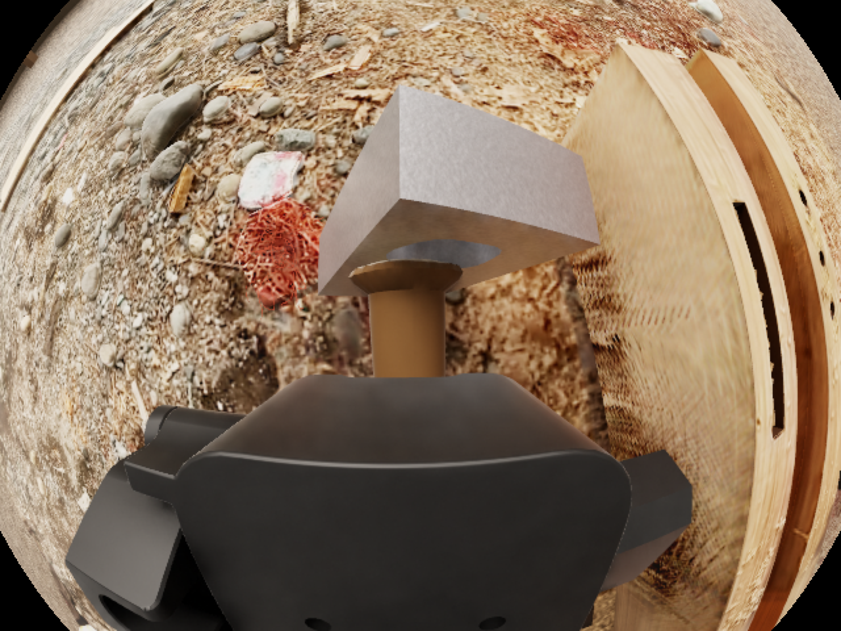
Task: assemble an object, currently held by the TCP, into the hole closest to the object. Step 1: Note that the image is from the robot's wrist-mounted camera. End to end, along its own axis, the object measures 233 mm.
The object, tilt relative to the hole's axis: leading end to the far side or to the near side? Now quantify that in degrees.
near side, 3°
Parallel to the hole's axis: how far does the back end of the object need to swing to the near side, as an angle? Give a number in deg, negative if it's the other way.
3
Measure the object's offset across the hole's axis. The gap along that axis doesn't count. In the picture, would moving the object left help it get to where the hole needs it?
No
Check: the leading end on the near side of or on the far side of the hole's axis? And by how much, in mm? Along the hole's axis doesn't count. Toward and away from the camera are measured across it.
Unclear from this view: probably between 7 mm to the near side and 3 mm to the far side. I'd look again from closer, or from another side.
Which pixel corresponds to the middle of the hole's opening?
(443, 257)
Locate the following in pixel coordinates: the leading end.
(405, 263)
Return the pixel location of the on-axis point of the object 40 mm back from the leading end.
(408, 348)
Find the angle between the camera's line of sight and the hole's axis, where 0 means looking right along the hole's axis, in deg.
74°
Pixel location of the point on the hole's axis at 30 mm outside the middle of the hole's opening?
(446, 319)
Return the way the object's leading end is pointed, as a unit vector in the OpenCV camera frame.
[-0.04, -1.00, 0.04]
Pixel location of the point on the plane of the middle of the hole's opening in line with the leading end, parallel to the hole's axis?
(405, 258)
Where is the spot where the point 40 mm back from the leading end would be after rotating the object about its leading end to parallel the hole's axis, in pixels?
(408, 348)
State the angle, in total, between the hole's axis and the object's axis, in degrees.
3°
